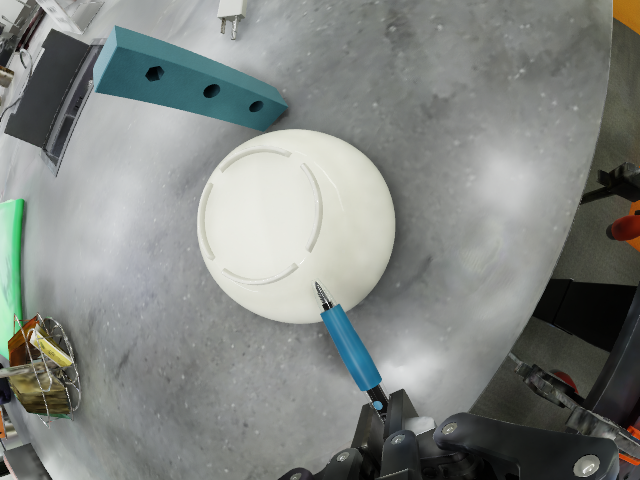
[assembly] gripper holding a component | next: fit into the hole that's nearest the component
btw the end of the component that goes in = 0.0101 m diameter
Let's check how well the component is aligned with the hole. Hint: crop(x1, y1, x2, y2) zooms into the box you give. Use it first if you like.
crop(90, 30, 480, 420)
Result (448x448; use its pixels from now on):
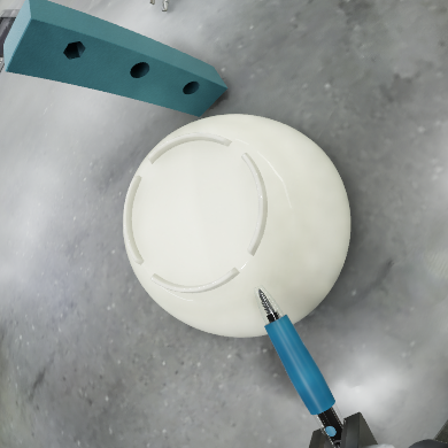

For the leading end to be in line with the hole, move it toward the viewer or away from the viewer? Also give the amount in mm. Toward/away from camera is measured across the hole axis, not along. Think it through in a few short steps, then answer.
Leading end at (257, 286), hole at (139, 70)
Gap along the axis ≈ 123.7 mm
Pushed straight in, it lands at (144, 70)
Its miss has a component of 2.6 px away from the viewer
Scale that way ≈ 1.32 px/mm
Offset = 2.6 / 1.32 = 2.0 mm
=> 2.0 mm toward

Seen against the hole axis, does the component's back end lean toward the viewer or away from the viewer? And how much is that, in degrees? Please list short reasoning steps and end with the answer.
Leading end at (257, 286)
50 mm back along its center line: (317, 398)
If it were straight, that would be at (320, 399)
The difference has a component of 1.8 px away from the viewer
At about 0.61 px/mm, that's 1.8 / 0.61 = 3.0 mm
Its back end leans asin(3.0 / 50) = 3° that way, so its leading end points toward the viewer
=> 3° away
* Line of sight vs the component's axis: 87°
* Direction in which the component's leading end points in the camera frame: [-0.47, -0.87, 0.16]
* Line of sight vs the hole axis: 44°
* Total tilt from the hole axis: 3°
